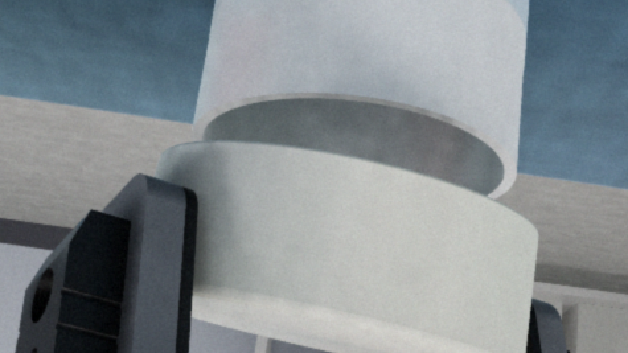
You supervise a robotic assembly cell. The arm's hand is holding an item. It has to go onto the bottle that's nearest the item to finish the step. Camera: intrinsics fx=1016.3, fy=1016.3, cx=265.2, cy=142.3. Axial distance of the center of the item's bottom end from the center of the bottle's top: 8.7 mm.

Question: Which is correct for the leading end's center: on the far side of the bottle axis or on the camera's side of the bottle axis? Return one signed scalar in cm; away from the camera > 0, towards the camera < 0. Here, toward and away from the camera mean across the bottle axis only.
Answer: -0.7

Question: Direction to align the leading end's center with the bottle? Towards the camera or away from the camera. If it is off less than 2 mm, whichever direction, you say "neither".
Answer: away

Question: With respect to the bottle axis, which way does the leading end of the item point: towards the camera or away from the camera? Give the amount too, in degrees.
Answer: towards, 6.7°

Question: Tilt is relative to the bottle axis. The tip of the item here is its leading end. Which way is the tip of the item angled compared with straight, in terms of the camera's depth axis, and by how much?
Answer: Toward the camera, 6.7°

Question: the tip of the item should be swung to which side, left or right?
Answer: left
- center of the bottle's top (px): [350, 162]
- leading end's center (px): [345, 201]
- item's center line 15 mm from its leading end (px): [323, 307]
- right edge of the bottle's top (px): [515, 183]
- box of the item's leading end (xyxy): [159, 139, 539, 251]
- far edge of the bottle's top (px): [344, 212]
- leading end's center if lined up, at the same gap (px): [343, 217]
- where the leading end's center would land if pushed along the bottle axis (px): [352, 144]
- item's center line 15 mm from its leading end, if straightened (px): [331, 306]
